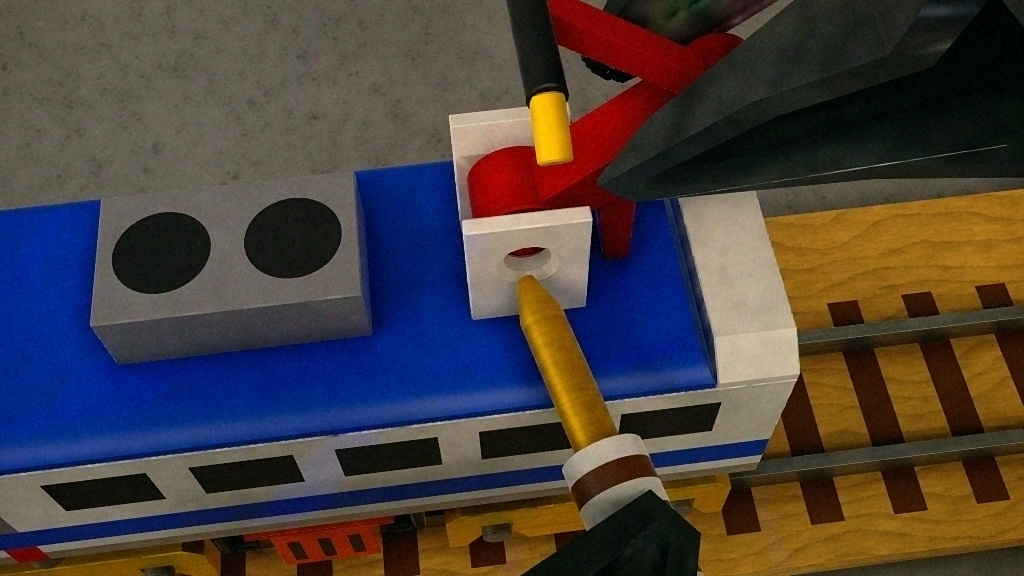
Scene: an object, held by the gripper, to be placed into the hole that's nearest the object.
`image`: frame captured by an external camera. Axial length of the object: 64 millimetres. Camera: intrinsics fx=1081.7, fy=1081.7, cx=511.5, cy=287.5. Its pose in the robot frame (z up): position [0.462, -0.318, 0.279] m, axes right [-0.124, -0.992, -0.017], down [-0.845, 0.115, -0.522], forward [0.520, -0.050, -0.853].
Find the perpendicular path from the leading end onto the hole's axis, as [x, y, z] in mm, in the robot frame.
[-0.1, -0.8, 2.9]
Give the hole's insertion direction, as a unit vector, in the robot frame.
[1.00, 0.00, 0.02]
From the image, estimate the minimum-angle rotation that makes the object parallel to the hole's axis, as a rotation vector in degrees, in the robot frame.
[0, 0, -13]
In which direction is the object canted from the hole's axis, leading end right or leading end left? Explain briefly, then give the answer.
Leading end at [525, 280]
30 mm back along its center line: [588, 424]
If it were straight, that would be at [549, 434]
The difference has a component of 40.6 px right
At about 6.02 px/mm, that's 40.6 / 6.02 = 6.7 mm
Its tail end leans asin(6.7 / 30) = 13° that way, so its leading end points left
Answer: Left
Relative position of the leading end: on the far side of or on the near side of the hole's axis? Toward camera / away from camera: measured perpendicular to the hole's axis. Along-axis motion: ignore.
Far side
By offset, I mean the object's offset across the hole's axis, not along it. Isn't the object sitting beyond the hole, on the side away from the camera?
Yes
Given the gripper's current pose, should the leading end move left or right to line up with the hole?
Right
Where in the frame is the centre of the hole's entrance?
[528, 264]
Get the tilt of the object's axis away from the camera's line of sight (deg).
61
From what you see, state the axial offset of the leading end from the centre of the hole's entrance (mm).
1.4
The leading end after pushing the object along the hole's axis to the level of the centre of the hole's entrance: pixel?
[524, 273]
